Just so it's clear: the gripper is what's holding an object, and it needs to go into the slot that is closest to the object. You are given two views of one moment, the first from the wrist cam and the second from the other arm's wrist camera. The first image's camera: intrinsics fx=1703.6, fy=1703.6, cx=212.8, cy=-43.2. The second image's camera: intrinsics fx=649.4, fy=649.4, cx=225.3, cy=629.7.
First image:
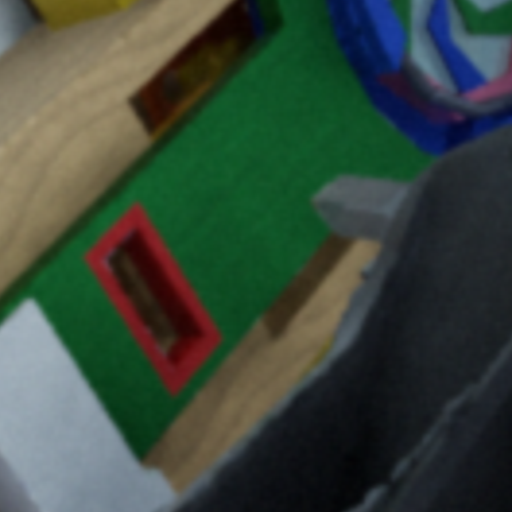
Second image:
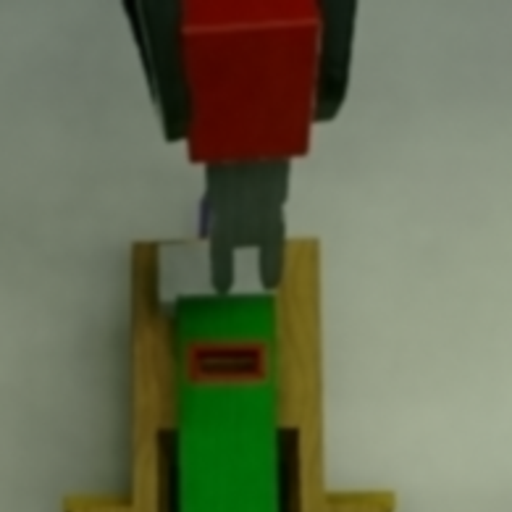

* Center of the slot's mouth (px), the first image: [155, 298]
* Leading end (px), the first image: [346, 239]
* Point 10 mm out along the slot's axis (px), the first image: [206, 292]
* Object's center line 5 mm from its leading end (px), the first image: [370, 243]
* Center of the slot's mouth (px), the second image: [226, 362]
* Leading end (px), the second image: [246, 288]
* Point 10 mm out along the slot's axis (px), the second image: [226, 345]
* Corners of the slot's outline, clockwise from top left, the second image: [196, 351], [257, 350], [257, 373], [196, 374]
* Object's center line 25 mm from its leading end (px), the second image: [246, 180]
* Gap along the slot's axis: 37.2 mm
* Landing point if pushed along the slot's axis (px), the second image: [243, 363]
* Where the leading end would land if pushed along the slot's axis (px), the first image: [138, 267]
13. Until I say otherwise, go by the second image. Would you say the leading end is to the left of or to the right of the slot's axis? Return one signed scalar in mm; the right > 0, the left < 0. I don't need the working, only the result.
4.8
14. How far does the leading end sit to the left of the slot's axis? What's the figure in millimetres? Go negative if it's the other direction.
-4.8
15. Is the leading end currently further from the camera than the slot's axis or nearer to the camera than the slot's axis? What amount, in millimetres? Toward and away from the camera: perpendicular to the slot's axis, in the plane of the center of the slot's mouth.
Nearer, 0.4 mm
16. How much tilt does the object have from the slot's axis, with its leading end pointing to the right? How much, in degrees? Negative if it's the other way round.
1
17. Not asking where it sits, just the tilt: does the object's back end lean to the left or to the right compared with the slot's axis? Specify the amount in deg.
Left, 1°
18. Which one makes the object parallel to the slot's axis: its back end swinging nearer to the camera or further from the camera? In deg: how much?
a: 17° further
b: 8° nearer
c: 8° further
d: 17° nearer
d
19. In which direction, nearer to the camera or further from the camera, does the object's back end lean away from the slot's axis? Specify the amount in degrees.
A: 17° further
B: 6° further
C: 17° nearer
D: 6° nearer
A
